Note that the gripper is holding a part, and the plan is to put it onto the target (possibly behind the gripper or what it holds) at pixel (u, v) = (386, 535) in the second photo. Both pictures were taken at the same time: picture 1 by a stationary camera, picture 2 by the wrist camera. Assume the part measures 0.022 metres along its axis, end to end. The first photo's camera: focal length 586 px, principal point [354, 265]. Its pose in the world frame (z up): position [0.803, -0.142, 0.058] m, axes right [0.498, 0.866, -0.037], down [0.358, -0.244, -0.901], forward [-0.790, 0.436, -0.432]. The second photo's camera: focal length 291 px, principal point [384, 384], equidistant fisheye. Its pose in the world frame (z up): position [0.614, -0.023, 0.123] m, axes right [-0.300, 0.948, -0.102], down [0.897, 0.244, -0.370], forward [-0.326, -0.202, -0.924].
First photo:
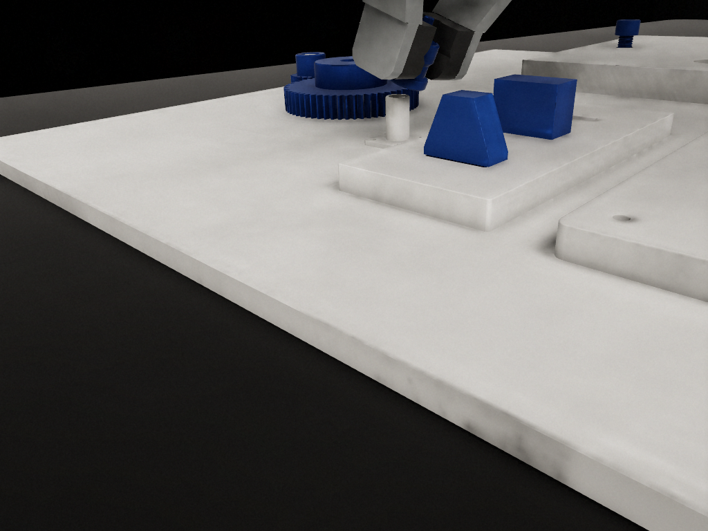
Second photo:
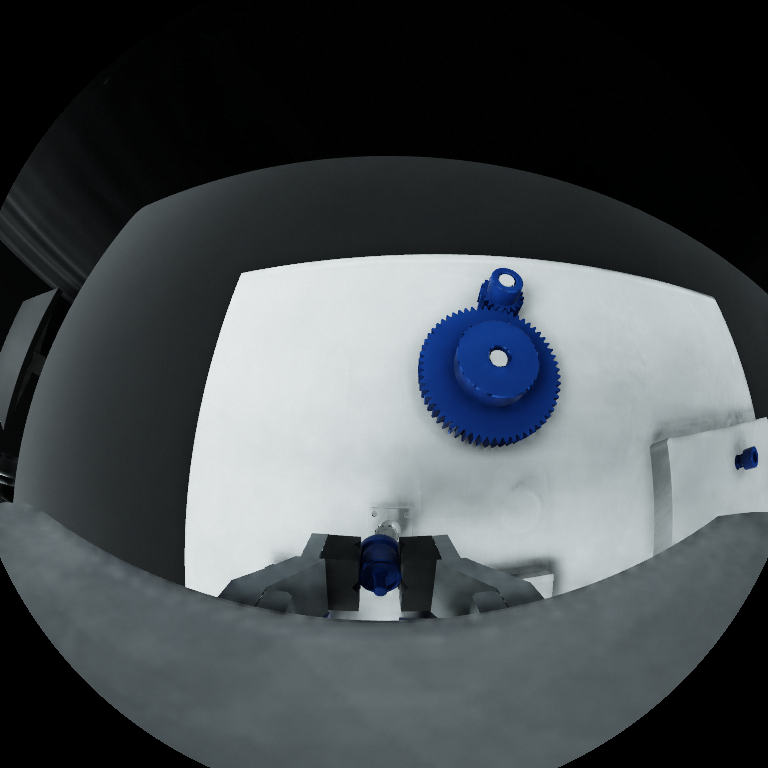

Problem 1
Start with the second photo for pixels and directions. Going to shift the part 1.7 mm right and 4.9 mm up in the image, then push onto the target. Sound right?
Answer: No. Swing the part's tail end 7 deg left and 20 deg up in the image, pivoting on its leading end. Then make that move, and guide it straight on.
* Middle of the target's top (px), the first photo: [397, 95]
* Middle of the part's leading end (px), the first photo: [405, 82]
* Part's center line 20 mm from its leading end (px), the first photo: [427, 22]
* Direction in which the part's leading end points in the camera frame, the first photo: [-0.30, 0.79, 0.54]
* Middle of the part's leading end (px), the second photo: [379, 551]
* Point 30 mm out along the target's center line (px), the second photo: [374, 551]
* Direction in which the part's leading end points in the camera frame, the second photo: [-0.02, 0.03, 1.00]
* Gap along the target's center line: 4.9 mm
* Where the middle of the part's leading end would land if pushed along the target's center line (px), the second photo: [381, 548]
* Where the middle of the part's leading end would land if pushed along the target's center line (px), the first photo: [405, 97]
